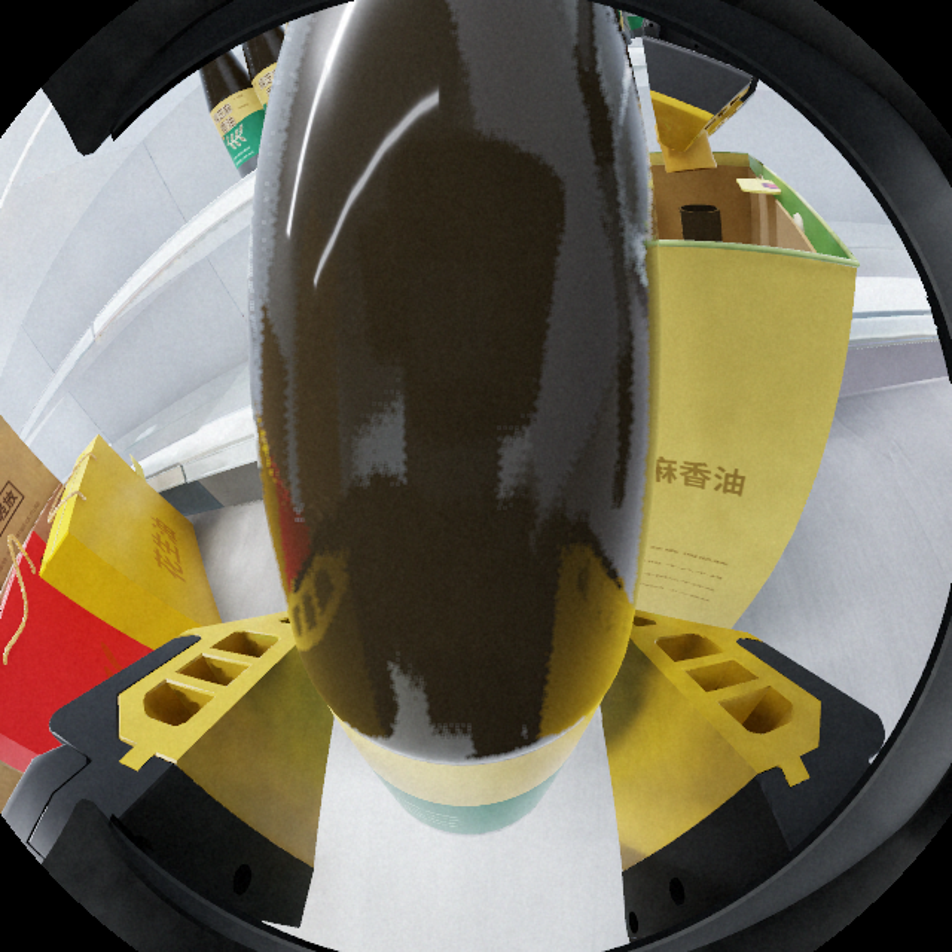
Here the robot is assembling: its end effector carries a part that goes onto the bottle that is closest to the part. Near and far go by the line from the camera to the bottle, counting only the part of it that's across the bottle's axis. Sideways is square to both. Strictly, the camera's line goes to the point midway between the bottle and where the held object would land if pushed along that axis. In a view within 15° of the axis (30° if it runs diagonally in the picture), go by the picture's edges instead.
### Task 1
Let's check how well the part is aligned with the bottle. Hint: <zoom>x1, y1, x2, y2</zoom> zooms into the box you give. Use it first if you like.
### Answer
<zoom>620, 100, 770, 250</zoom>
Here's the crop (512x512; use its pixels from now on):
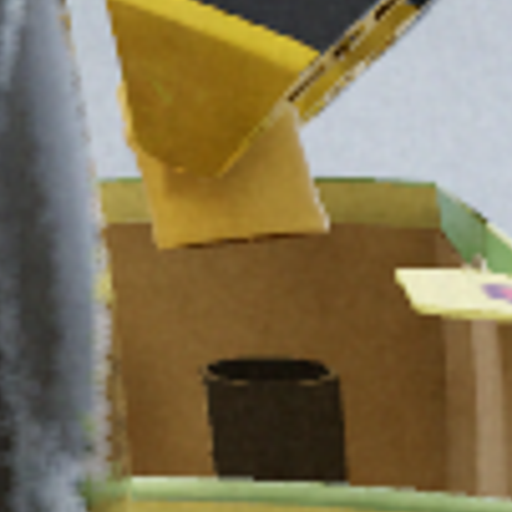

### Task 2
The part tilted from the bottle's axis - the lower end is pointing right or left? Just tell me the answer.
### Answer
Right

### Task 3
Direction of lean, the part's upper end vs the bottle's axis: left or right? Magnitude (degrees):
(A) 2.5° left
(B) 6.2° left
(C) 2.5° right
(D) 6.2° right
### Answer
B

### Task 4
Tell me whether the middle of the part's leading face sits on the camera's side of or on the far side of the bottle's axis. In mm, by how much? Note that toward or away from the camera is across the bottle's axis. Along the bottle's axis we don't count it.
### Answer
Hard to tell from this view: probably between 1.0 mm to the camera's side and 18.0 mm to the far side. A closer look or another angle would help.

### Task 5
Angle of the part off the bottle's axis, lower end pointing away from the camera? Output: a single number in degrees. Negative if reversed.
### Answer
-9.9
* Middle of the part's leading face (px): (244, 240)
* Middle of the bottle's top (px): (268, 369)
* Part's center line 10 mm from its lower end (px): (230, 190)
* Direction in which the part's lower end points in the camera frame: [0.33, 0.78, 0.53]
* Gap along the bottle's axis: 25.3 mm
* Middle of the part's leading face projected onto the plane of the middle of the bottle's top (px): (261, 364)
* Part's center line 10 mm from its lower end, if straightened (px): (235, 190)
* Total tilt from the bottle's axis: 11.6°
